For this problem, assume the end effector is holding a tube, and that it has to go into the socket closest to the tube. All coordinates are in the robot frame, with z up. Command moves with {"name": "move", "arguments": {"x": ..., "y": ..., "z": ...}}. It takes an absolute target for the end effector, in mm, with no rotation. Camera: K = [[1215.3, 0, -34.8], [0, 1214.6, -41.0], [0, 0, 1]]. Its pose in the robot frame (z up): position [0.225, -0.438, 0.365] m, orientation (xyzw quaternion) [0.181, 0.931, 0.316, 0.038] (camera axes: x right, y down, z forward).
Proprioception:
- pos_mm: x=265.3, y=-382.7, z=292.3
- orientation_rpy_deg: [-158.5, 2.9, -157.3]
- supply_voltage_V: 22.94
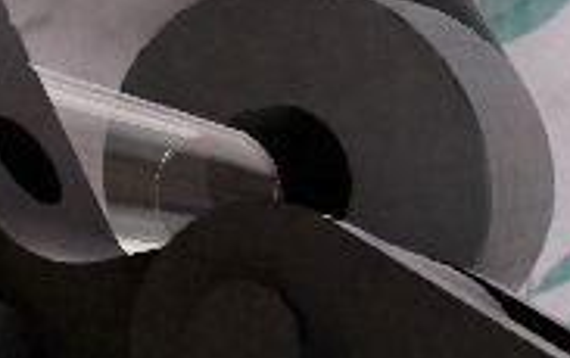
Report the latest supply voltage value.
22.94 V
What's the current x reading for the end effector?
265.3
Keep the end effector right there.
{"name": "move", "arguments": {"x": 265.3, "y": -382.7, "z": 292.3}}
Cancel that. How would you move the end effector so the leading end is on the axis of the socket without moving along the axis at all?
{"name": "move", "arguments": {"x": 259.9, "y": -384.8, "z": 293.2}}
